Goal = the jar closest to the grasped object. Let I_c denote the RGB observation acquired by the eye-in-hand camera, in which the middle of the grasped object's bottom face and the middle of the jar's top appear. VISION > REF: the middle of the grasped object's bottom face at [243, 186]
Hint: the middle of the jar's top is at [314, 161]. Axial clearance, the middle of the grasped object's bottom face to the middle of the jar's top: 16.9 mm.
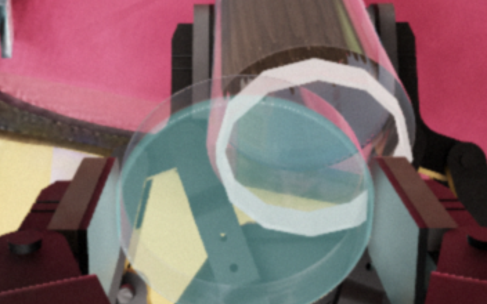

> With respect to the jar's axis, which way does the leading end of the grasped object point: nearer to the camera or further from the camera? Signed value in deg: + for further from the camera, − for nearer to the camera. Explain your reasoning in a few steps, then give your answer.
Leading end at [243, 186]
10 mm back along its center line: [244, 212]
If it were straight, that would be at [244, 216]
The difference has a component of 3.8 px nearer to the camera
At about 3.78 px/mm, that's 3.8 / 3.78 = 1.0 mm
Its tail end leans asin(1.0 / 10) = 6° that way, so its leading end points further from the camera
Answer: 6

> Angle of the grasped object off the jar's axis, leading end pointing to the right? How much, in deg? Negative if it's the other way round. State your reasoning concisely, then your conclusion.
Leading end at [243, 186]
10 mm back along its center line: [244, 212]
If it were straight, that would be at [244, 216]
The difference has a component of 0.9 px to the right
At about 4.76 px/mm, that's 0.9 / 4.76 = 0.2 mm
Its tail end leans asin(0.2 / 10) = 1° that way, so its leading end points to the left
Answer: -1

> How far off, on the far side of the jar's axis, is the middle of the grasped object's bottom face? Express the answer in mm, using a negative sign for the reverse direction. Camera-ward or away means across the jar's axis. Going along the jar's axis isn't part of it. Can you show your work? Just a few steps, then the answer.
Leading end at [243, 186], jar at [314, 161]
Gap along the axis ≈ 16.9 mm
Pushed straight on, it lands at [241, 144]
Its miss has a component of 24.8 px nearer to the camera
Scale that way ≈ 3.38 px/mm
Offset = 24.8 / 3.38 = 7.3 mm
Answer: -7.3

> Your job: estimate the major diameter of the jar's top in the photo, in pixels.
193

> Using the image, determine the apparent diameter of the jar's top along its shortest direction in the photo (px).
158

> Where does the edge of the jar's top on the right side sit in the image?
[411, 150]

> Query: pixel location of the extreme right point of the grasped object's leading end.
[365, 172]

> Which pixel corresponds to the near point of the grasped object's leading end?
[227, 74]

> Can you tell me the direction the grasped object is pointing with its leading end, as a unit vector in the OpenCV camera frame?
[-0.02, -0.36, 0.93]

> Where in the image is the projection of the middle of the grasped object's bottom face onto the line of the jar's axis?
[322, 204]
